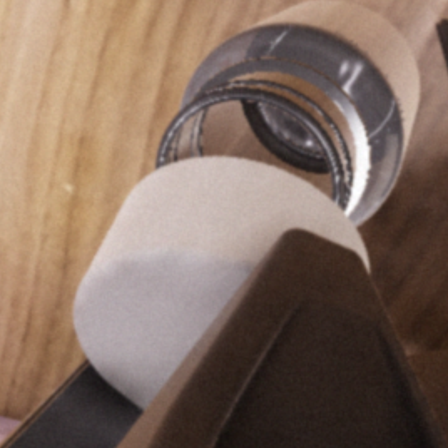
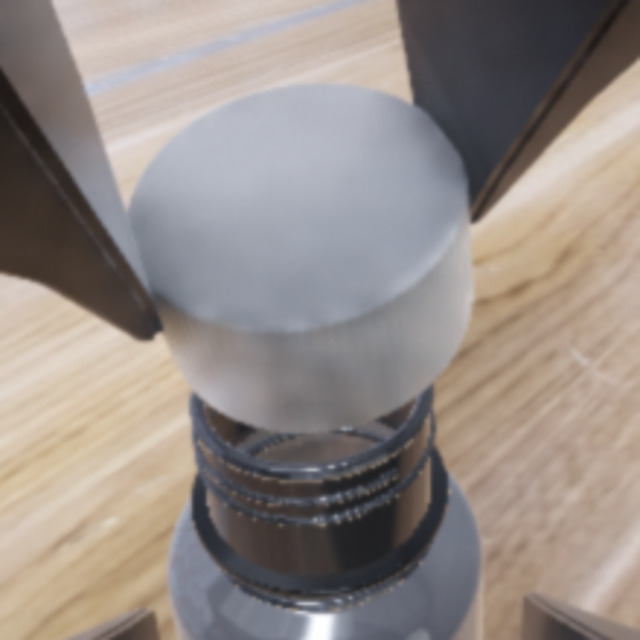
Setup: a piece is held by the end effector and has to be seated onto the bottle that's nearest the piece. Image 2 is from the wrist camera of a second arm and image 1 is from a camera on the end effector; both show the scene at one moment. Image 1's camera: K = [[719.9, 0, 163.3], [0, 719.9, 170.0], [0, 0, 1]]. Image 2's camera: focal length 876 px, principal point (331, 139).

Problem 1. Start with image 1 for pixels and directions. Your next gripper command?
Swing the piece's back end 3 degrees to the left and 18 degrees toward the top of the picture, pivoting on its leading end. Shift the piece 4.5 mm to the left and 4.5 mm toward the top of the picture. Then push it straight on.
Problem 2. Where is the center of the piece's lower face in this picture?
(238, 258)
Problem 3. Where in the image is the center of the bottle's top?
(243, 185)
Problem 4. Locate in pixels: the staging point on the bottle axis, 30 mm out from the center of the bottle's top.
(180, 260)
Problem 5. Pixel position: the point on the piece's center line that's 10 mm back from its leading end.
(221, 309)
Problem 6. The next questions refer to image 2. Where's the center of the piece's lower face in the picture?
(318, 294)
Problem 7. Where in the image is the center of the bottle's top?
(310, 382)
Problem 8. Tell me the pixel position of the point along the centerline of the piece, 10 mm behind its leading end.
(305, 239)
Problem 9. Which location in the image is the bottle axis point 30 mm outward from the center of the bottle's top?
(293, 183)
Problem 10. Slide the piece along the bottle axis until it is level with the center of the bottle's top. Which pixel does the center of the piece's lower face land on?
(327, 411)
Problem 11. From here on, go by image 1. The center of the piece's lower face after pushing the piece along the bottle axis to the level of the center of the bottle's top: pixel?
(268, 214)
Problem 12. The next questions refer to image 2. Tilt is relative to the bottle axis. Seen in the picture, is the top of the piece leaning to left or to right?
left
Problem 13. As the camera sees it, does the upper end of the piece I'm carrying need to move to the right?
Yes
